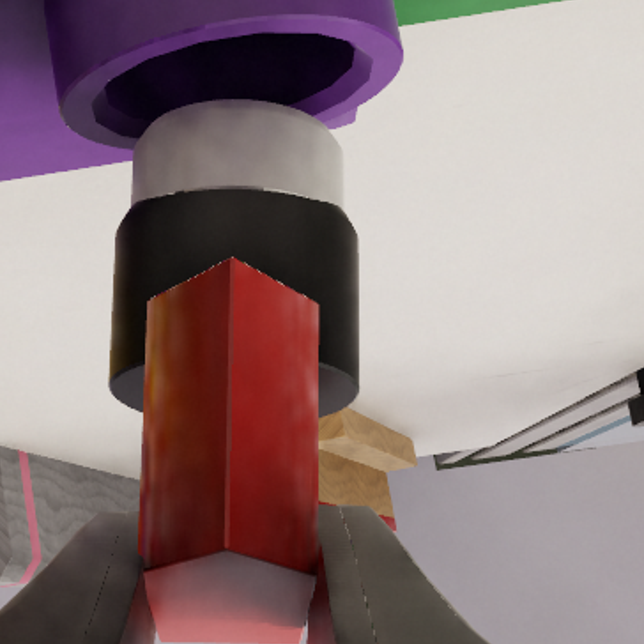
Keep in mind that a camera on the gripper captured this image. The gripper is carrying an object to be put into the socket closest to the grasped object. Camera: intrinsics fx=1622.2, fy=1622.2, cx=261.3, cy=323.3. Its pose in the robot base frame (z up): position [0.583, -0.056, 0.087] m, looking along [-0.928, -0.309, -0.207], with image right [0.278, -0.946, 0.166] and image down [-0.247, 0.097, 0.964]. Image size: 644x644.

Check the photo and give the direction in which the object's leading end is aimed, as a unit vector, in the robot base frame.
[-0.07, -0.21, -0.98]
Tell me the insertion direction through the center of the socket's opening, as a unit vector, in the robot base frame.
[0.00, 0.00, -1.00]
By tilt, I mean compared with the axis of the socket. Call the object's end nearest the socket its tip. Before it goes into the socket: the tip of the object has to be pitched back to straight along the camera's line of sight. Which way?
Toward the lens
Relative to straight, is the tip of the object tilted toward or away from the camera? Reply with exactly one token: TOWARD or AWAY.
AWAY
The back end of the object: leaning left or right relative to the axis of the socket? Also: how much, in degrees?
10 degrees left
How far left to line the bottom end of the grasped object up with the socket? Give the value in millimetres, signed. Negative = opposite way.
0
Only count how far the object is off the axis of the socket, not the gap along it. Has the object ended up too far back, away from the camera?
Yes
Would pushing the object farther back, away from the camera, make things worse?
Yes
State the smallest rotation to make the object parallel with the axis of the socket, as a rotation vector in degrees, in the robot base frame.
[12, -4, 0]
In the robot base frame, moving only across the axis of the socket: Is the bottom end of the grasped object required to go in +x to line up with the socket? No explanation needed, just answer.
yes
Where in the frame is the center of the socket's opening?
(233, 91)
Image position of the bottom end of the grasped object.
(239, 140)
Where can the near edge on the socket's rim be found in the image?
(224, 39)
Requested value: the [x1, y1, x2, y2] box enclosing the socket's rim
[98, 35, 367, 139]
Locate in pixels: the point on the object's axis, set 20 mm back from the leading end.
(235, 329)
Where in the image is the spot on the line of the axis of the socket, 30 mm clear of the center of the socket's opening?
(285, 389)
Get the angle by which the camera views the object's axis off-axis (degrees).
64
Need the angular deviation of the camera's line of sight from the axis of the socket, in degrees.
70
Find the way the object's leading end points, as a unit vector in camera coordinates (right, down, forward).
[0.01, -0.94, 0.33]
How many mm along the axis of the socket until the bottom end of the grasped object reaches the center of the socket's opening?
4 mm
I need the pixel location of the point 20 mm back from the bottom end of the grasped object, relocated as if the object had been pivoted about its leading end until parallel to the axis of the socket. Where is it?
(272, 333)
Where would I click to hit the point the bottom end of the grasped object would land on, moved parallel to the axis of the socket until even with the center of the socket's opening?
(233, 106)
